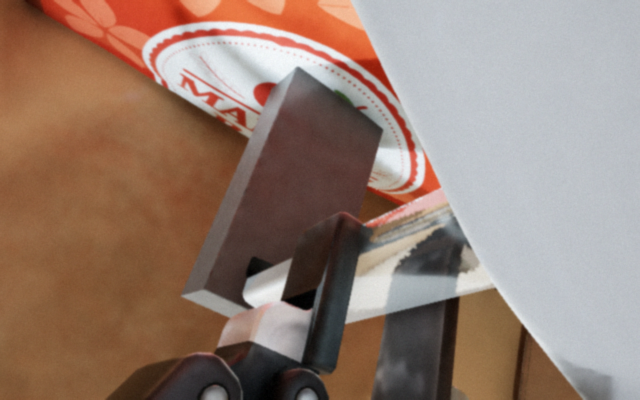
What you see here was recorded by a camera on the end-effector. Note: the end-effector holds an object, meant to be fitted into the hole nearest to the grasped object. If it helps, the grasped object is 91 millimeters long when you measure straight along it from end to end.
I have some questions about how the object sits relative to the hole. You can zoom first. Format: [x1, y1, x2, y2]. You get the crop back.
[120, 20, 500, 400]
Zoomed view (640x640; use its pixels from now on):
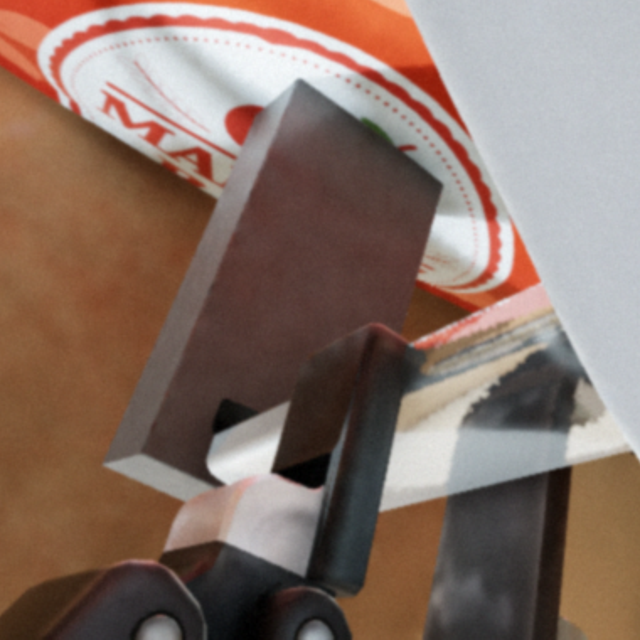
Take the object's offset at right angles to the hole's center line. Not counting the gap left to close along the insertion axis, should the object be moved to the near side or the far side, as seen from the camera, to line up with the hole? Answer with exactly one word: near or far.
far
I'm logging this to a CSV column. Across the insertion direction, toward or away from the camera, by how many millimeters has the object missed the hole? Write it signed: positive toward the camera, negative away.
10.3
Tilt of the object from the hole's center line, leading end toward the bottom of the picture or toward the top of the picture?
Down
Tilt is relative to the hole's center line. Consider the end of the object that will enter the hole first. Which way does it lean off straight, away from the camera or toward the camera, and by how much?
Toward the camera, 4°
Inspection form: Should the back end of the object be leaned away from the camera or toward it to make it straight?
The back end should be leaned 4° toward the camera.
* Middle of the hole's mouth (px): (275, 445)
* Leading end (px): (272, 482)
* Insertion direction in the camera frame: [-0.55, 0.25, 0.80]
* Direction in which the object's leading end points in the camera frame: [-0.58, 0.34, 0.74]
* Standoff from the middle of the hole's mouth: 14.5 mm
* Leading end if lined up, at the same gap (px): (309, 438)
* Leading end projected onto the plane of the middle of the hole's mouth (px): (239, 487)
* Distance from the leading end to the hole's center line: 12.6 mm
